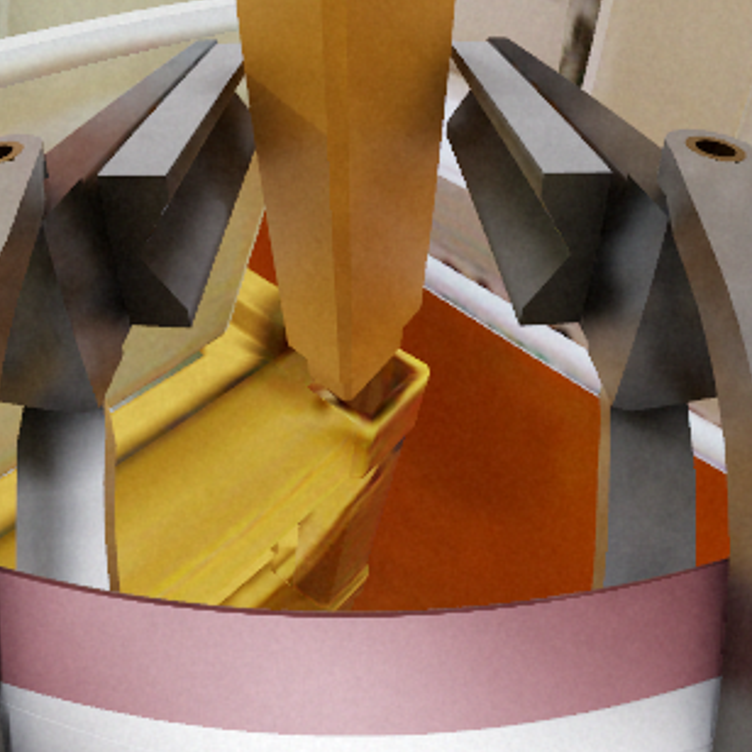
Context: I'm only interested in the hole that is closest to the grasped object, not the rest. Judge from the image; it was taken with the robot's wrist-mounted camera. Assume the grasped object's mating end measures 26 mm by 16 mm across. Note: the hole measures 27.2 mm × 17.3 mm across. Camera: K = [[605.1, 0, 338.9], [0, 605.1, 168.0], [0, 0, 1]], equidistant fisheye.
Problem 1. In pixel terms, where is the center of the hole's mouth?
[370, 378]
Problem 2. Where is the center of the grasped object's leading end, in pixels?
[355, 357]
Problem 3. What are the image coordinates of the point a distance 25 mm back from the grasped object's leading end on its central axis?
[355, 310]
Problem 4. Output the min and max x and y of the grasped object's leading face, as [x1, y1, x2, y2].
[305, 315, 404, 403]
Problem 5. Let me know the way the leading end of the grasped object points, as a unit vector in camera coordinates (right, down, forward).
[0.02, 0.74, 0.67]
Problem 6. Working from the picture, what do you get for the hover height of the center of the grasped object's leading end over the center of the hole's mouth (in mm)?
16.3
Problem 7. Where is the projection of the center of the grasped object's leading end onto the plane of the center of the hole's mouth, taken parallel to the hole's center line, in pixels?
[349, 394]
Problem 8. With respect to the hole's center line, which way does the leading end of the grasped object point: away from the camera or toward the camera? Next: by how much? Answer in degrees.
17° away
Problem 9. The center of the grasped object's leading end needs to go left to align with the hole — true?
no
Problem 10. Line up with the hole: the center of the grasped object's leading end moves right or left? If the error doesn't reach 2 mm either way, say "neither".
right
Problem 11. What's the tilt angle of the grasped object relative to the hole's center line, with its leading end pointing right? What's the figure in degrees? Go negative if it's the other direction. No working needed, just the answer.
4
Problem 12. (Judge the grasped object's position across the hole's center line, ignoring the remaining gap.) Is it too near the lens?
Yes
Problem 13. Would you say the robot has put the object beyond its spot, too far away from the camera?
No
